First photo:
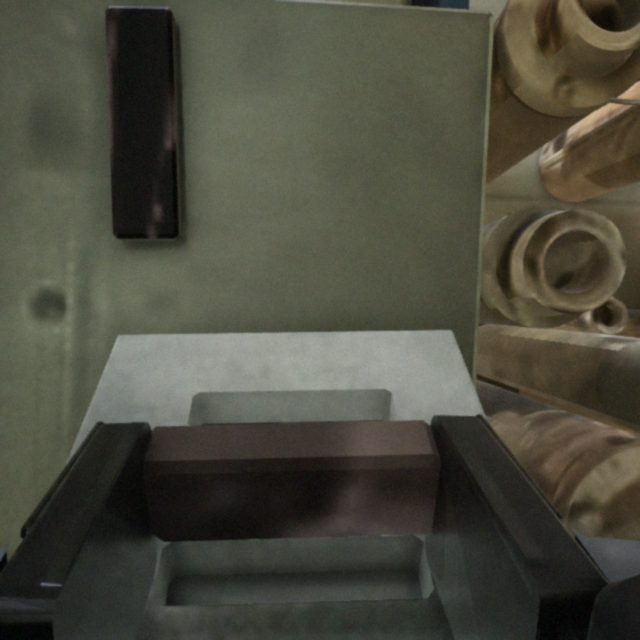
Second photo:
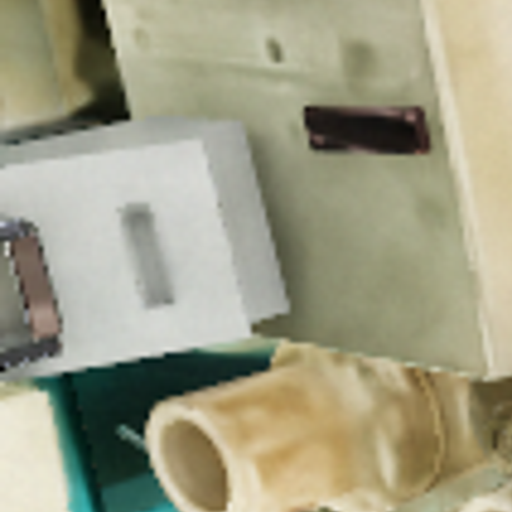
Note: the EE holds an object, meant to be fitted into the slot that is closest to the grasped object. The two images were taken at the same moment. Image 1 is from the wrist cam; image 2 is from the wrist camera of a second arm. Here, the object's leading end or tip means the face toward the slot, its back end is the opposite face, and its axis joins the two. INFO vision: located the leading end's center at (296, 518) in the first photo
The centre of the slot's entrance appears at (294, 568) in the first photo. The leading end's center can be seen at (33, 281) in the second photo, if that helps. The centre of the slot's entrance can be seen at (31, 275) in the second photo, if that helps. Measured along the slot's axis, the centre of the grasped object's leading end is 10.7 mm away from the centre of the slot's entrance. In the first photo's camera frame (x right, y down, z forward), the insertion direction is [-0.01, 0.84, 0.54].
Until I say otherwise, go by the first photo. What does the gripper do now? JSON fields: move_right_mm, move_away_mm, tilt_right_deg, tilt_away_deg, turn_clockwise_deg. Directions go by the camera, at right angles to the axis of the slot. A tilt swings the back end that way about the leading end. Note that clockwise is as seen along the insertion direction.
{"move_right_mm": -0.4, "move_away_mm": -0.4, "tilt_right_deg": 0, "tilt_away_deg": -3, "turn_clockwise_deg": 0}
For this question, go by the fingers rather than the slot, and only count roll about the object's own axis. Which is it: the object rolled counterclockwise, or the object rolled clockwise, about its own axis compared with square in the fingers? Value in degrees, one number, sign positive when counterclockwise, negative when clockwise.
0
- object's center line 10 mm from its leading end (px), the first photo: (294, 464)
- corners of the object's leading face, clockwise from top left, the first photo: (164, 498), (425, 491), (437, 539), (152, 548)
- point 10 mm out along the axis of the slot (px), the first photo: (293, 524)
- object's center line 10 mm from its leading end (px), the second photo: (34, 286)
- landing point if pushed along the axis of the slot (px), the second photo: (33, 276)
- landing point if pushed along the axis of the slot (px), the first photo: (296, 566)
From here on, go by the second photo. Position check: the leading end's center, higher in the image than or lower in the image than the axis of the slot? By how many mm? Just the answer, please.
lower, 0.3 mm
